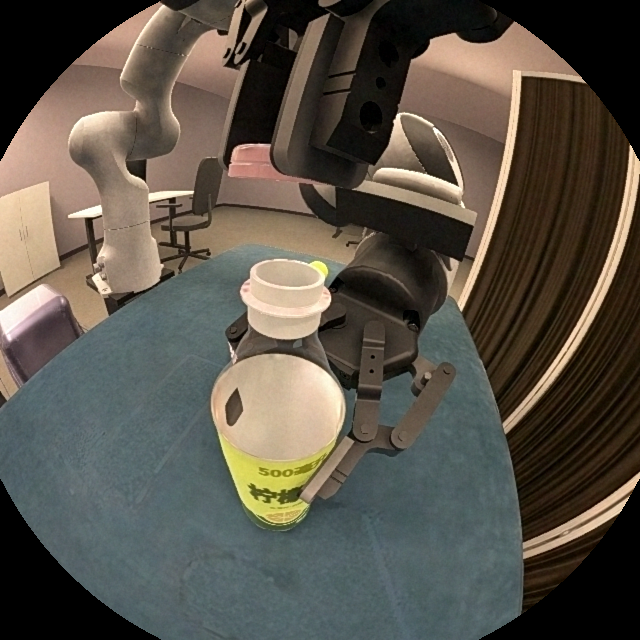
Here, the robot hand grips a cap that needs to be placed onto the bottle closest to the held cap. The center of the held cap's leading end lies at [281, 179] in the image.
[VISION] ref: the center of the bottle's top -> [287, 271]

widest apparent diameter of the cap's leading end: 106 px
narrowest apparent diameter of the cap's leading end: 4 px
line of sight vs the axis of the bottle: 67.6°
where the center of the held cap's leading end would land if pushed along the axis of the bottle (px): [271, 278]

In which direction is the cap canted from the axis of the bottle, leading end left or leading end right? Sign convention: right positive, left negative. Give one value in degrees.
-0.8

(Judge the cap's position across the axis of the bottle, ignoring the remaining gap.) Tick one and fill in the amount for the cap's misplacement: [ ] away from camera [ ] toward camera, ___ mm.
Toward camera, 6 mm

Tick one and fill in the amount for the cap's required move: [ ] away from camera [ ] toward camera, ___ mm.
Away from camera, 6 mm
